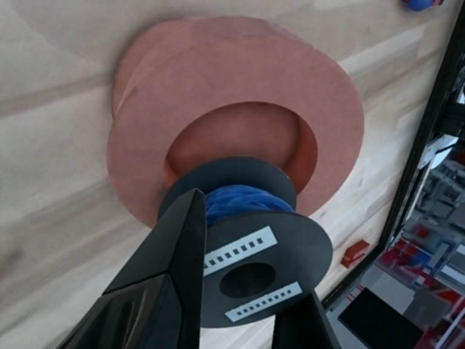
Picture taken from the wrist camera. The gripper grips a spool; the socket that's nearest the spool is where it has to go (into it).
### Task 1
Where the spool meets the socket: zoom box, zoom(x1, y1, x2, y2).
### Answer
zoom(80, 59, 370, 349)
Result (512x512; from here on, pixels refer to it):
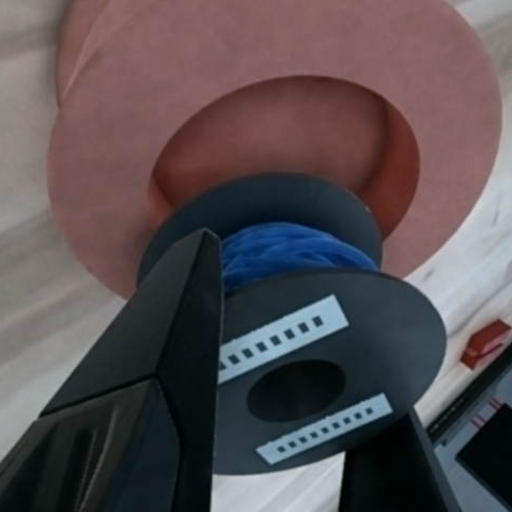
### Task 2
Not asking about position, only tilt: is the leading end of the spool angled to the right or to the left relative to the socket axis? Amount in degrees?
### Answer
3° left
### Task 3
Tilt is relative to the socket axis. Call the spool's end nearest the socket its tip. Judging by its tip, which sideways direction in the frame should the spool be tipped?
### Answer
Right
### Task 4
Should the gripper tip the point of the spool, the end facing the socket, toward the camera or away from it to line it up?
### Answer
Toward the camera
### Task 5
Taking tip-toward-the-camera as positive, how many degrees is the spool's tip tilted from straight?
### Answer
-6 degrees
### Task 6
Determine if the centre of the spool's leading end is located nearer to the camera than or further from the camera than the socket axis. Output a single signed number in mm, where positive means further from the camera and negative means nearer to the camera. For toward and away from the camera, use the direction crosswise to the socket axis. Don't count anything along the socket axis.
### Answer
21.3
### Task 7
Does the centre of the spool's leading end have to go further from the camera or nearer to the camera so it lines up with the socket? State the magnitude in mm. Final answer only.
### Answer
21.3 mm nearer
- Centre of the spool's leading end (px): (264, 278)
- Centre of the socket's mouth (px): (288, 204)
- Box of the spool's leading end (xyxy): [136, 172, 379, 357]
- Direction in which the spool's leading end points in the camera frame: [-0.21, -0.55, 0.81]
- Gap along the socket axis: 5.3 mm
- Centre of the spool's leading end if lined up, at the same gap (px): (292, 217)
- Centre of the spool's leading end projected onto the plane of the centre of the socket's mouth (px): (261, 264)
